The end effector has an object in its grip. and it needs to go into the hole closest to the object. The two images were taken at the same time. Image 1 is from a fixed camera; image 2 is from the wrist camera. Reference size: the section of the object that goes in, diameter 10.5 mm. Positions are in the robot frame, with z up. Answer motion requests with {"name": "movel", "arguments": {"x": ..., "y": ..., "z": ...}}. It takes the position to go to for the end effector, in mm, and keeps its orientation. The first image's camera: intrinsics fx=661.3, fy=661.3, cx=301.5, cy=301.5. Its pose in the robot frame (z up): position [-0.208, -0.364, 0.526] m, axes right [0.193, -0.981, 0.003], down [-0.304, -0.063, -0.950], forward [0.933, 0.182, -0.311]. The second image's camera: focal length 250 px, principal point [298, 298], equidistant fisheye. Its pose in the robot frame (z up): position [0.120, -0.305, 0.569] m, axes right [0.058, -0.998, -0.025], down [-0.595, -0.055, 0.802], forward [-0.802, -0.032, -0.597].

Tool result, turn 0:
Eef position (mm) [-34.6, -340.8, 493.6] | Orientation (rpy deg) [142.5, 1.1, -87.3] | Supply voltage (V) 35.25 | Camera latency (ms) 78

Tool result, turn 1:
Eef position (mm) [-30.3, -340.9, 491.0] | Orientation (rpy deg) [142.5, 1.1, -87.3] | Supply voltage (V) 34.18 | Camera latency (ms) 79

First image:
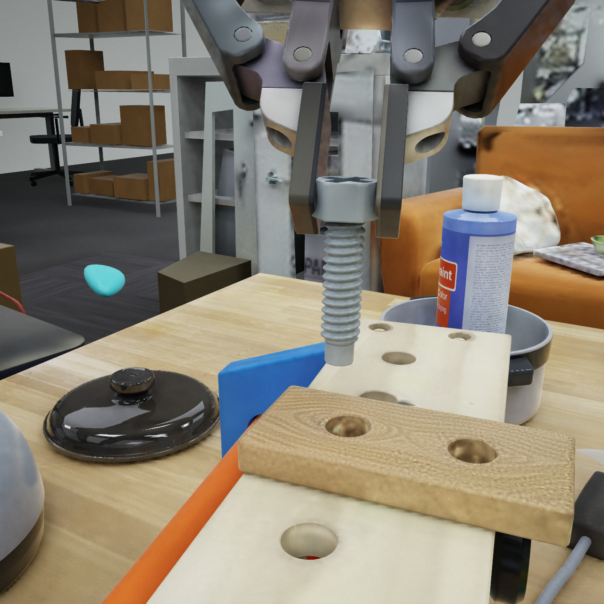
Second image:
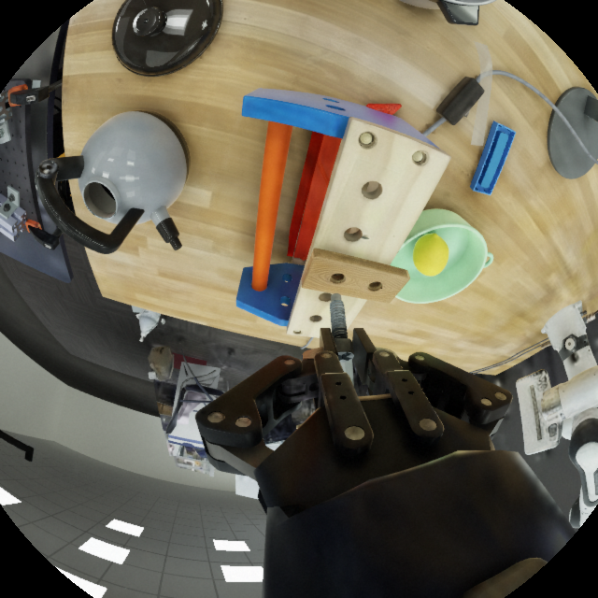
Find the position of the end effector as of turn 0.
[-34.6, -340.8, 493.6]
